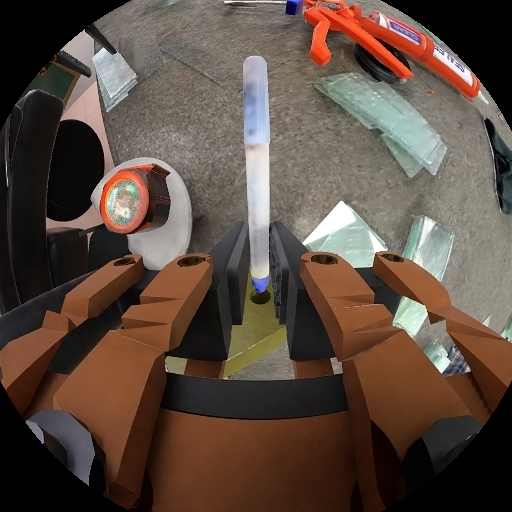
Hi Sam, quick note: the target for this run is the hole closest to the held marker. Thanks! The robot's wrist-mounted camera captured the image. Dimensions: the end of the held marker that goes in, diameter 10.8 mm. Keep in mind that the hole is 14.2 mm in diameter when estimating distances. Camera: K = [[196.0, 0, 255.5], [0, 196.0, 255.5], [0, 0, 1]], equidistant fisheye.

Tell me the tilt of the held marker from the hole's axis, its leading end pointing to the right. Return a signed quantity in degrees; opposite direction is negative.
1

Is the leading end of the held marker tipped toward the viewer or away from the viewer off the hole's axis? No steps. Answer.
Toward

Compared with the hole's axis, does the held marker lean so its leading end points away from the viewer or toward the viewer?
Toward
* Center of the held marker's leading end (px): (260, 289)
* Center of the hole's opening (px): (260, 296)
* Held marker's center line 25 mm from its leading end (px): (259, 256)
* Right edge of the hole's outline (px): (270, 296)
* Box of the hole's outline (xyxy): [249, 288, 270, 304]
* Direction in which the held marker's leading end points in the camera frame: [0.03, 0.85, 0.53]
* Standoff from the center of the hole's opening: 7.4 mm
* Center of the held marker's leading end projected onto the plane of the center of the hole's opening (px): (260, 296)
